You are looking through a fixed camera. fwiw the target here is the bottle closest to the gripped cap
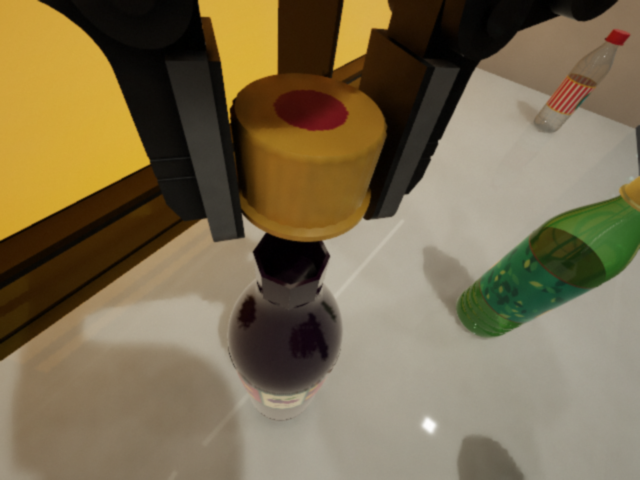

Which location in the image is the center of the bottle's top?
(292, 253)
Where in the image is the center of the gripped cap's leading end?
(303, 186)
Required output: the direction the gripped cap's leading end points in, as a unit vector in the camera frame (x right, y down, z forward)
[-0.13, 0.59, 0.80]
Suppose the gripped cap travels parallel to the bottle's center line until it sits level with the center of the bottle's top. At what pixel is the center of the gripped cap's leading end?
(295, 259)
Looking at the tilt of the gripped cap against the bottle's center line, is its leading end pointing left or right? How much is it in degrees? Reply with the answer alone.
0 degrees
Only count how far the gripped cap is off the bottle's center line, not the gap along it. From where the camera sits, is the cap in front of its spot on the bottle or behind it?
in front
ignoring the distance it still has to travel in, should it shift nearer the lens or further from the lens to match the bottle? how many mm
further from the lens, 2.2 mm
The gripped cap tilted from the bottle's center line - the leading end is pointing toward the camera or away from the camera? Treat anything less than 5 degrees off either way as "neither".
neither
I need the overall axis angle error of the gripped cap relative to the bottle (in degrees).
1 degree
